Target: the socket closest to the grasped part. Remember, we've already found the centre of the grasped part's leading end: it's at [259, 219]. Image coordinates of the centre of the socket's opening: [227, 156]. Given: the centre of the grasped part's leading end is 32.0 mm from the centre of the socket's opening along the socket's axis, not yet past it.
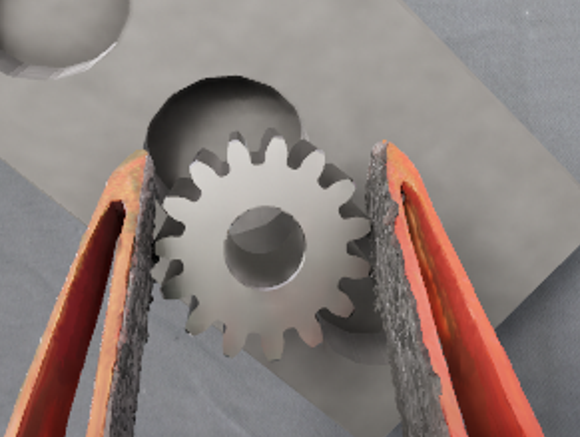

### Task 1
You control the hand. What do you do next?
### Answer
Tilt the grasped part's rear end 15 degrees to the far side, pivoting on its leading end. Shift the grasped part 6.0 mm left and 4.1 mm to the near side. Then slide it straight in.
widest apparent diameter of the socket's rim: 168 px
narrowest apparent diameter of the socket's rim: 157 px
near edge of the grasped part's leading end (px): [247, 128]
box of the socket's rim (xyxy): [142, 76, 309, 234]
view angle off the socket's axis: 21 degrees
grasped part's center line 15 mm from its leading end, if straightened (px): [266, 253]
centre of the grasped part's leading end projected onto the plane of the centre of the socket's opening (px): [250, 167]
